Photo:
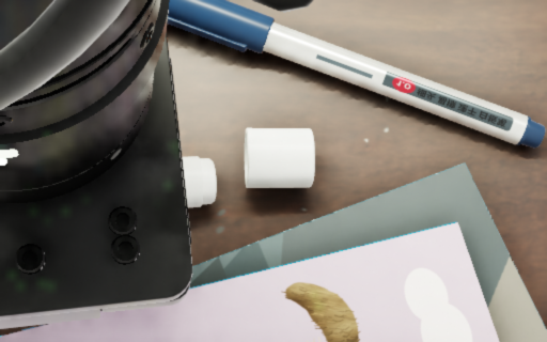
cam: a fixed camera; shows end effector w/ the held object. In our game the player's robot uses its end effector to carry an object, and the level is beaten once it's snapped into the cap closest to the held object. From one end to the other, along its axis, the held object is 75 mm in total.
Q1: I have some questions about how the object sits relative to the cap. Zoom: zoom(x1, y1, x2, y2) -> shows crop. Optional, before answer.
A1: zoom(130, 110, 290, 270)
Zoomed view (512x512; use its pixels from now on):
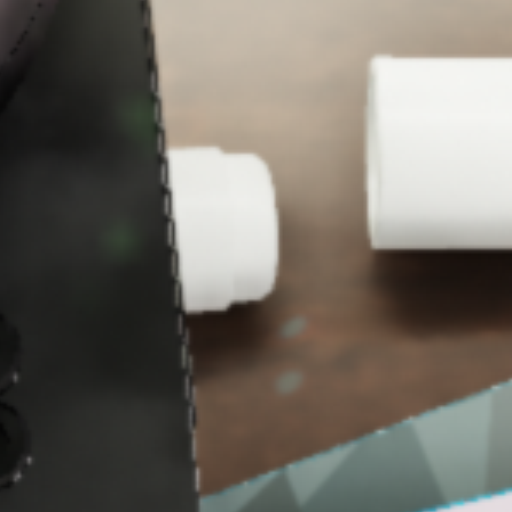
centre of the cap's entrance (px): (372, 153)
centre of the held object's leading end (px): (264, 226)
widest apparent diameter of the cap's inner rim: 166 px
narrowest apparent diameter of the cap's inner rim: 10 px
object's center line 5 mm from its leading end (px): (215, 228)
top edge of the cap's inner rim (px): (371, 70)
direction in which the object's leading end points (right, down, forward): [0.97, -0.05, 0.25]
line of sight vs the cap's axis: 87°
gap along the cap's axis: 0.011 m
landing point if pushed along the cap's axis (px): (371, 225)
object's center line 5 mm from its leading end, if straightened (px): (214, 226)
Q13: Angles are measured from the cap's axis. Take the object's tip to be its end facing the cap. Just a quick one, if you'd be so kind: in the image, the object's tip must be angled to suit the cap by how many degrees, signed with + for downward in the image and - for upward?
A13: +3°
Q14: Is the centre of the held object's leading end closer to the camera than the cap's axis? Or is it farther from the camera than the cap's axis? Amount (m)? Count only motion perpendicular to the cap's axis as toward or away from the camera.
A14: Unclear from this view: probably between 0.006 m closer and 0.018 m farther. I'd look again from closer, or from another side.
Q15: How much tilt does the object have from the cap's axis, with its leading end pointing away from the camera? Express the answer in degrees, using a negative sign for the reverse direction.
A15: 10
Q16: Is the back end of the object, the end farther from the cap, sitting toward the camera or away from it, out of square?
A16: Toward the camera
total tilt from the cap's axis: 10°
